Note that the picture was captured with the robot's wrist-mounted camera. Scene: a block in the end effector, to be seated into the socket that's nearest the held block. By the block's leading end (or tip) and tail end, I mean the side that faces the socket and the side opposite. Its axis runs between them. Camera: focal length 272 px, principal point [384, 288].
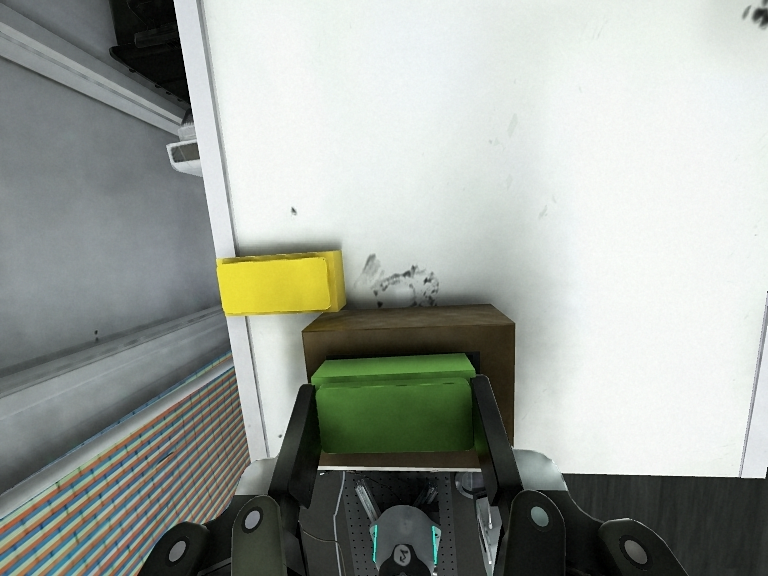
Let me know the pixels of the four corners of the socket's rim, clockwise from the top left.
[332, 358], [472, 354], [473, 420], [338, 420]
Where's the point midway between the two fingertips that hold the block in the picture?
[394, 380]
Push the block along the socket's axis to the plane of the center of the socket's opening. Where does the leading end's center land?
[396, 387]
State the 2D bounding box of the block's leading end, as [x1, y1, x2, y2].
[325, 352, 468, 424]
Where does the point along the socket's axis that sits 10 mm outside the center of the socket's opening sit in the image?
[402, 401]
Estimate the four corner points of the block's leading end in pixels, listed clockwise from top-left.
[325, 360], [464, 352], [468, 420], [331, 424]
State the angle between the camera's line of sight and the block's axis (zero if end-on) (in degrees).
26 degrees
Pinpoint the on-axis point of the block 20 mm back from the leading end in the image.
[393, 414]
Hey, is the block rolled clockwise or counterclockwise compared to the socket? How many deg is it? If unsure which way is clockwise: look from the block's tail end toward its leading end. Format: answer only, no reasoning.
Counterclockwise, 1 degree
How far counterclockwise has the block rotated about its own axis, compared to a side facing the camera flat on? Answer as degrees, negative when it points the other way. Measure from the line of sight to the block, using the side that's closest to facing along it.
9
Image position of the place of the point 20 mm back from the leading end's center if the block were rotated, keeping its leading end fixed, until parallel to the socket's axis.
[393, 417]
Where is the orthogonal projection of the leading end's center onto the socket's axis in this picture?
[402, 391]
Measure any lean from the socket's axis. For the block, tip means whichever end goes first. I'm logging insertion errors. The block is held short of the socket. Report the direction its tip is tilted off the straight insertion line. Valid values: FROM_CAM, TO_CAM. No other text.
FROM_CAM
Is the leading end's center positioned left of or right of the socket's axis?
Left
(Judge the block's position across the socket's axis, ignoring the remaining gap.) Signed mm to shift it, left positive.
-3.1 mm
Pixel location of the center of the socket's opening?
[402, 389]
